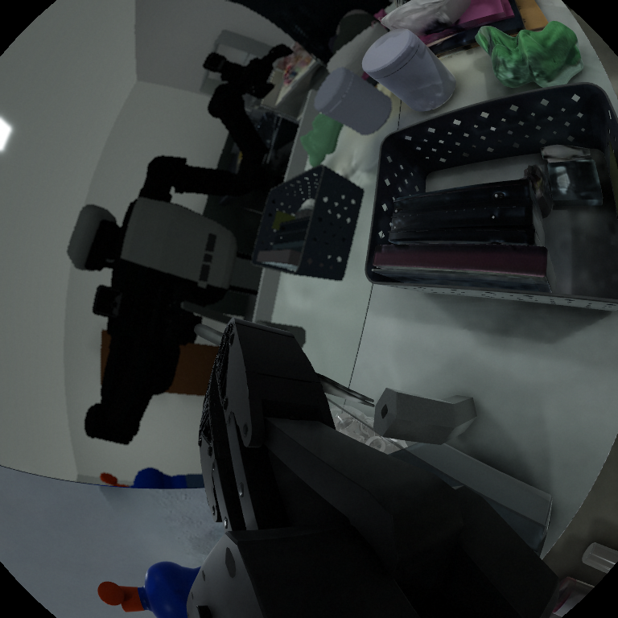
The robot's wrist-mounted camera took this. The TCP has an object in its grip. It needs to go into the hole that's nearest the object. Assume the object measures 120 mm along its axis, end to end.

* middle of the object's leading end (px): [373, 403]
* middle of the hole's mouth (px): [384, 411]
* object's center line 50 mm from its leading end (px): [300, 375]
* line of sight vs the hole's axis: 64.5°
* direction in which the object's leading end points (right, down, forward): [0.91, 0.40, 0.05]
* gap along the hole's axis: 10 mm
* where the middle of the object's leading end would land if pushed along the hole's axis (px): [387, 406]
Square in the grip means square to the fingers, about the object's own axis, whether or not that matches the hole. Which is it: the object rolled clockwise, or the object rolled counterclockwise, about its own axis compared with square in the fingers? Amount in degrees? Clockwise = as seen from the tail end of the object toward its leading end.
Hard to tell from this view: somewhere between 46.0° clockwise and 1.0° clockwise. A closer look or another angle would help.
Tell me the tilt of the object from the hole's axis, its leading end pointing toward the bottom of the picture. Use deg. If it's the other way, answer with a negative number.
+6.9
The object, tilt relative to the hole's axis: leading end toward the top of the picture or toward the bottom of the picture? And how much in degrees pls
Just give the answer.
down, 6.9°
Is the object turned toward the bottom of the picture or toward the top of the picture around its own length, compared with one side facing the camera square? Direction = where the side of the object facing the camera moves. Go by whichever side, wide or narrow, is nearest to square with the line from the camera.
down
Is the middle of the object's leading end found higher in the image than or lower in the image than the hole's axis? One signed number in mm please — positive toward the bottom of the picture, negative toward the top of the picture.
-4
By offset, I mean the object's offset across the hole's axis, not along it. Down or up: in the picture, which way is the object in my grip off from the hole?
up
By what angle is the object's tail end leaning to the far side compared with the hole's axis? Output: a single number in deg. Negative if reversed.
0.0
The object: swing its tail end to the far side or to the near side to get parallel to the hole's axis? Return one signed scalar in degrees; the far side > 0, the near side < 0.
0.0
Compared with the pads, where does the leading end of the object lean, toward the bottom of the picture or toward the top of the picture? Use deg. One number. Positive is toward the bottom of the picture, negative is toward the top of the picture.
+0.8
